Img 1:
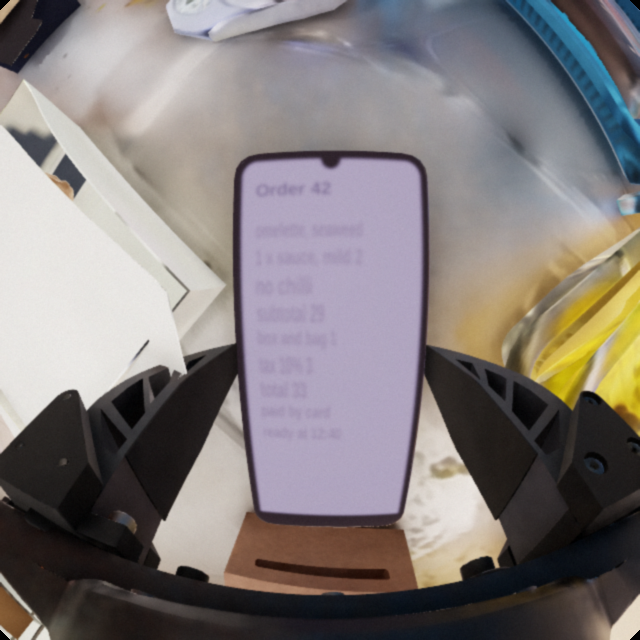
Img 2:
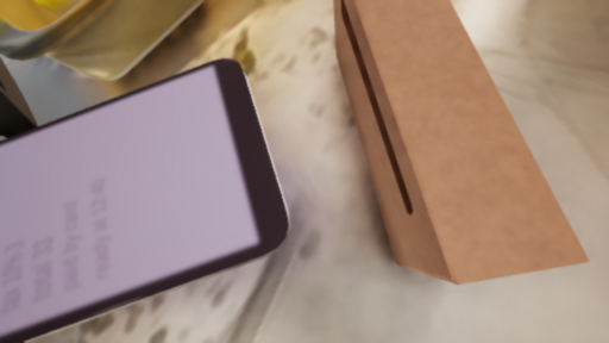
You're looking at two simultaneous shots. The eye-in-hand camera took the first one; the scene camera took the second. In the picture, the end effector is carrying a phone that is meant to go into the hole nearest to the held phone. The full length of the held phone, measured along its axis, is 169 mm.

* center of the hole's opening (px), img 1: (323, 570)
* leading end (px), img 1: (328, 524)
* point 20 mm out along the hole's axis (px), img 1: (328, 550)
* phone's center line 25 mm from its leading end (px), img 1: (329, 489)
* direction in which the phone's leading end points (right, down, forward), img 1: [0.00, 0.99, 0.15]
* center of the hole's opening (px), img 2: (369, 92)
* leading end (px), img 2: (264, 135)
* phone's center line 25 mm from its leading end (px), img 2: (195, 161)
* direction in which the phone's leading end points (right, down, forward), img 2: [0.94, -0.34, -0.02]
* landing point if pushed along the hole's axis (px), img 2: (370, 109)
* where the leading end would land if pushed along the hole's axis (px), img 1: (318, 563)
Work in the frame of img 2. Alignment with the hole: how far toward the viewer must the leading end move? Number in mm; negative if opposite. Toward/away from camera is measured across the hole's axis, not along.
3.2
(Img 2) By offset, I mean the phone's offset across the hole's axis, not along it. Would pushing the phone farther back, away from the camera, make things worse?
Yes
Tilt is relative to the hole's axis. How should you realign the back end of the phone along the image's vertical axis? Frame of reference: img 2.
Tilt it up
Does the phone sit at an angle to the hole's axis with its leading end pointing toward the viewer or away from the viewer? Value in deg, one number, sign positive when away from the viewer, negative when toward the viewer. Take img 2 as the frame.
6
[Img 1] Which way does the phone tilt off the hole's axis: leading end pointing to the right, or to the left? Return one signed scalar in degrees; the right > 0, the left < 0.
8
